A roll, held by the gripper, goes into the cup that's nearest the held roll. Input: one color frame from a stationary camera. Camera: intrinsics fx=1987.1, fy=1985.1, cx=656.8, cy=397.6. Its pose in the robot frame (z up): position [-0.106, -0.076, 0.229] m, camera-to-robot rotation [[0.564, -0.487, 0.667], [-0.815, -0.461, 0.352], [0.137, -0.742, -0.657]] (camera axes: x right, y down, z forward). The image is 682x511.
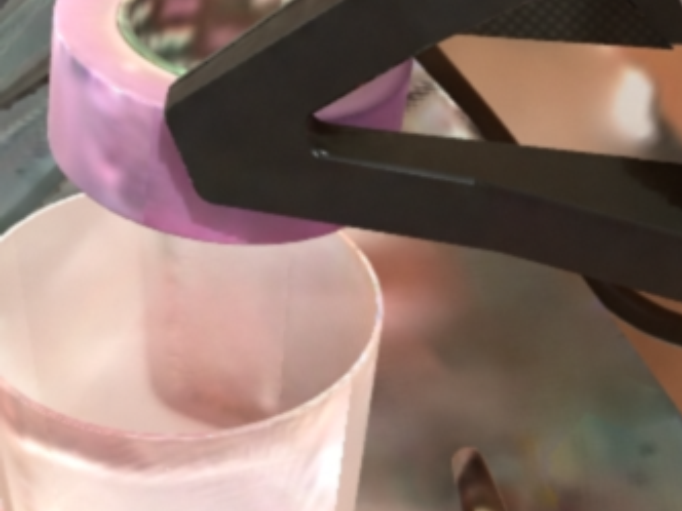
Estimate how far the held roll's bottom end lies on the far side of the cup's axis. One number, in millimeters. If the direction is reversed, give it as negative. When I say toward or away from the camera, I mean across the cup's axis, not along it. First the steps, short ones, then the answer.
Lower end at [224, 147], cup at [177, 299]
Gap along the axis ≈ 26.5 mm
Pushed straight in, it lands at [225, 309]
Its miss has a component of 10.9 px towards the camera
Scale that way ≈ 4.73 px/mm
Offset = 10.9 / 4.73 = 2.3 mm
Answer: -2.3

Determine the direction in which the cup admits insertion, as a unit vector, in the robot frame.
[0.00, 0.00, -1.00]

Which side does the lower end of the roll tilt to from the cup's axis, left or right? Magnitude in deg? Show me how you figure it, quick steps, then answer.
Lower end at [224, 147]
10 mm back along its center line: [232, 78]
If it were straight, that would be at [223, 80]
The difference has a component of 8.5 px right
At about 8.36 px/mm, that's 8.5 / 8.36 = 1.0 mm
Its upper end leans asin(1.0 / 10) = 6° that way, so its lower end points left
Answer: 6 degrees left

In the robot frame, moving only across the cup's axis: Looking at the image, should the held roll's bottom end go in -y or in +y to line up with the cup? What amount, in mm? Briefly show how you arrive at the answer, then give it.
Move right ≈ -6.2 mm, along [0.71, -0.71, 0.00]
Move away from the camera ≈ 2.3 mm, along [0.71, 0.71, 0.00]
y: -6.2 × -0.71 + 2.3 × 0.71 = 6.0 mm
Answer: 6.0 mm +y

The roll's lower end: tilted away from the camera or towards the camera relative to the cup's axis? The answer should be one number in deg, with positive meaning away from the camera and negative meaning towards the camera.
-2

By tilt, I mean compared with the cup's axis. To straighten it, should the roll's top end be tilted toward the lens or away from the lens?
Toward the lens, 2 degrees.

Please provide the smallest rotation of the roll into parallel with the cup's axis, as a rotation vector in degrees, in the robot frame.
[-2, -6, 0]
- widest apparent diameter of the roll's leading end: 348 px
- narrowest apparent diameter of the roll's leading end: 182 px
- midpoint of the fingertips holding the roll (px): [198, 41]
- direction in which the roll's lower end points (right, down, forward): [-0.23, 0.77, 0.60]
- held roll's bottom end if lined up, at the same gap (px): [173, 136]
